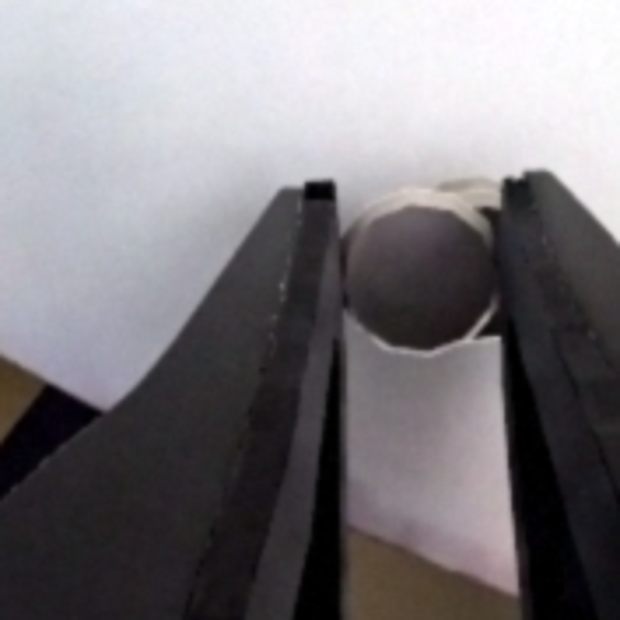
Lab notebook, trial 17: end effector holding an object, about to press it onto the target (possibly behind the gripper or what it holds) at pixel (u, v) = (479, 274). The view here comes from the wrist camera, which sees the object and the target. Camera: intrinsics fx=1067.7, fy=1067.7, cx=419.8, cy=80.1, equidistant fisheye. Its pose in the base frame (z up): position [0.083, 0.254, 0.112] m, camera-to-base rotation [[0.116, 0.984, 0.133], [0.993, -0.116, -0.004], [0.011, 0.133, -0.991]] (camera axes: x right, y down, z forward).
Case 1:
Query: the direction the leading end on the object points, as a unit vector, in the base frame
[0.07, -0.02, -1.00]
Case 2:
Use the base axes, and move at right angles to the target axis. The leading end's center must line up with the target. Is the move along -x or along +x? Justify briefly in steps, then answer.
Move right ≈ 5.9 mm, along [-0.01, 1.00, 0.00]
Move to the far side ≈ 2.5 mm, along [1.00, 0.01, 0.00]
x: 5.9 × -0.01 + 2.5 × 1.0 = 2.4 mm
Answer: +x
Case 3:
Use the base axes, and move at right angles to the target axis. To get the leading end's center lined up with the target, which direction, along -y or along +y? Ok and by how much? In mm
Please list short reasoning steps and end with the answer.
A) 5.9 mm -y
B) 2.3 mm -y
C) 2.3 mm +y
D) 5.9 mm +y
Move right ≈ 5.9 mm, along [-0.01, 1.00, 0.00]
Move to the far side ≈ 2.5 mm, along [1.00, 0.01, 0.00]
y: 5.9 × 1.0 + 2.5 × 0.01 = 5.9 mm
Answer: D
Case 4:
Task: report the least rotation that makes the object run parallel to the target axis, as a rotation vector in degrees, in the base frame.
[1, 4, 0]
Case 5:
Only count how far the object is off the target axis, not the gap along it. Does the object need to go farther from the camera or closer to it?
Farther from the camera, by 2.5 mm.
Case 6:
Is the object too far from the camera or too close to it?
Too close to the camera, by 2.5 mm.
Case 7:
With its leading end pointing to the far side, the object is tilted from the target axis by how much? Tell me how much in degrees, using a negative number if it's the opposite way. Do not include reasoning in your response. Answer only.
4
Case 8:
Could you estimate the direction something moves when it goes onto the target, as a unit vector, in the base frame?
[0.00, 0.00, -1.00]
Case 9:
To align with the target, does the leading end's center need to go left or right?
Right
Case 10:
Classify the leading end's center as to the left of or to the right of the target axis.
Left
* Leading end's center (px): [419, 267]
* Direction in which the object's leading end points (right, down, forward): [-0.02, -0.07, 1.00]
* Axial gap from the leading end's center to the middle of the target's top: 3.0 mm
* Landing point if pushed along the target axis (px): [418, 258]
